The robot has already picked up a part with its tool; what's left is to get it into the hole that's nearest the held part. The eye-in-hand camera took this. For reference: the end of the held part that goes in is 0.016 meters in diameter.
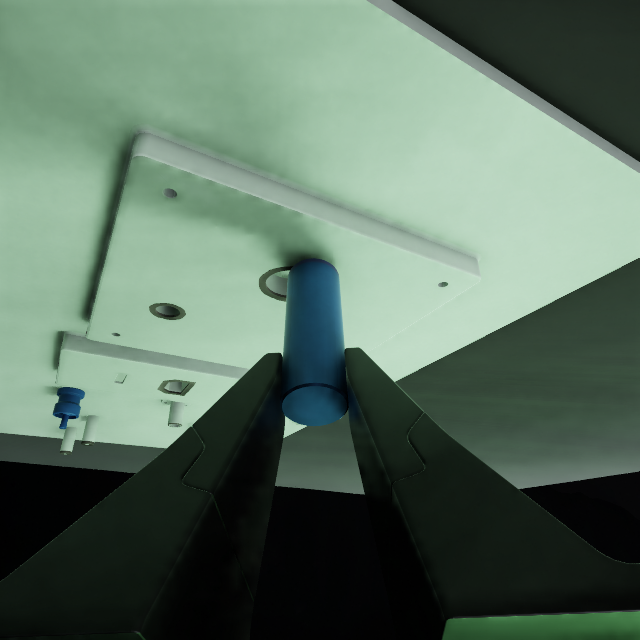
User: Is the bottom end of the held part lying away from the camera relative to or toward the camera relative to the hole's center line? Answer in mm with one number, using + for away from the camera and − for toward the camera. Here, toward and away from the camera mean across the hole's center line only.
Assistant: -9.7

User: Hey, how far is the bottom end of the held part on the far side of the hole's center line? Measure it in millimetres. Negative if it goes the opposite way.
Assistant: -9.7

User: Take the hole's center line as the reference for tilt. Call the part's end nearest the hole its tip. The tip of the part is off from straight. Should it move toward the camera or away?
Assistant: toward

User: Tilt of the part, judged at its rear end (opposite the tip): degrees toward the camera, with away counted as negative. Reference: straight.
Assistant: 20°
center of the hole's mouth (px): (291, 284)
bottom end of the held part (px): (313, 278)
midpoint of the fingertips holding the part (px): (319, 360)
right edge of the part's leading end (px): (339, 279)
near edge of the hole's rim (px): (290, 270)
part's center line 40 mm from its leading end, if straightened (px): (314, 403)
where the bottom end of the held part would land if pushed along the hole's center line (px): (313, 268)
